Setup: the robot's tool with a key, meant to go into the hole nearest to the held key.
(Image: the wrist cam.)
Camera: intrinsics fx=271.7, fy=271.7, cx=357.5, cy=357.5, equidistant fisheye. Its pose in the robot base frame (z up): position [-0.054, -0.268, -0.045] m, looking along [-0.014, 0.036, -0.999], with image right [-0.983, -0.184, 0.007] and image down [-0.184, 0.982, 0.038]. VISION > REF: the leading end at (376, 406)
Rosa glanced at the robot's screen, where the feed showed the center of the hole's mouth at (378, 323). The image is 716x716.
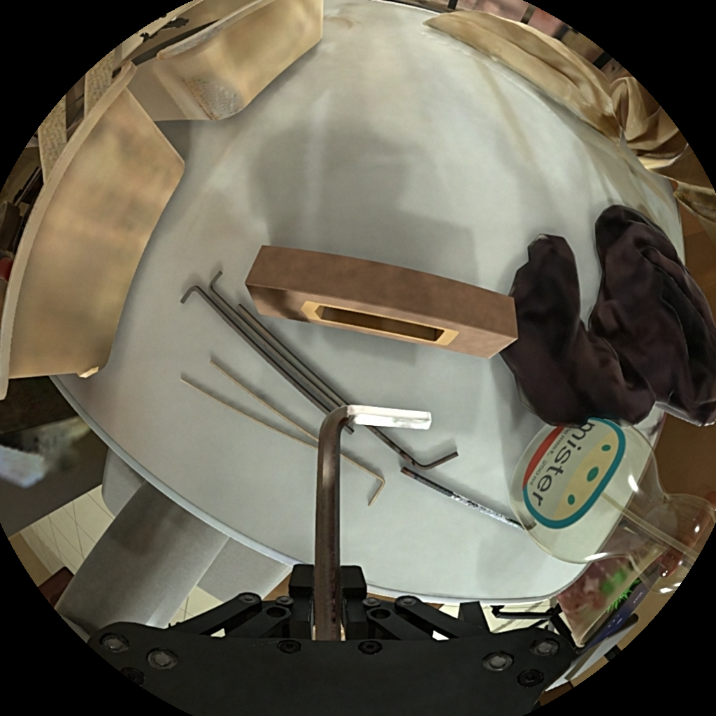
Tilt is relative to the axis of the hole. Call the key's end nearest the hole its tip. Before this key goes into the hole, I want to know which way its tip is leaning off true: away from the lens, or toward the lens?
Away from the lens

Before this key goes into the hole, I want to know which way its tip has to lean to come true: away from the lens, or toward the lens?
Toward the lens

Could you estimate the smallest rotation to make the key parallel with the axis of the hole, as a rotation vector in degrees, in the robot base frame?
[-20, 3, -8]

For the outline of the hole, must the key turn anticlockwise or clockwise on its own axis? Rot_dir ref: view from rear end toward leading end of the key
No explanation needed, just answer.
anticlockwise

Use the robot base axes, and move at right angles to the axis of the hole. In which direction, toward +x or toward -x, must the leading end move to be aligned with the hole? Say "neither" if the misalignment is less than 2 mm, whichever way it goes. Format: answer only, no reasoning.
+x

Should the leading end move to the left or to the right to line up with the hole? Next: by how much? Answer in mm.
4.5 mm left

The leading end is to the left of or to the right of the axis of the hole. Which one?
right

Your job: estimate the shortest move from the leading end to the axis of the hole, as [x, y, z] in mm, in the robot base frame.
[6.7, -8.6, 21.0]

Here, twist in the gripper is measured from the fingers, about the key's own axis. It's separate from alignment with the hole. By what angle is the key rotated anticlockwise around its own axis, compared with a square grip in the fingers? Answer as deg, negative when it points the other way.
-3

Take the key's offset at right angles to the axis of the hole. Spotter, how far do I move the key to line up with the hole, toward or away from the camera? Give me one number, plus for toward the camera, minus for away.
+23.2 mm

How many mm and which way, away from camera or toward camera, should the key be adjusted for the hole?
23.2 mm toward the camera.

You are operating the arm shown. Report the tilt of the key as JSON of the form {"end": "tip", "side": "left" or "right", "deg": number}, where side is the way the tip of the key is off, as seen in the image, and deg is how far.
{"end": "tip", "side": "left", "deg": 10}

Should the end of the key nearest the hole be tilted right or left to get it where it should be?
right

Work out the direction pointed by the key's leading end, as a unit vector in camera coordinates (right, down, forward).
[-0.02, -0.77, 0.63]

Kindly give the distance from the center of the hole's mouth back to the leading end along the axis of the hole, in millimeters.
29.5

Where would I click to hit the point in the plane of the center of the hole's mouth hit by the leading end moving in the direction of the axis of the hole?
(385, 347)

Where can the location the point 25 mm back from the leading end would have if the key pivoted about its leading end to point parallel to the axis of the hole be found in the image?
(367, 461)

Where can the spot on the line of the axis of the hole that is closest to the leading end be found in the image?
(367, 393)

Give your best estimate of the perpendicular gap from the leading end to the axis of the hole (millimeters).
23.7
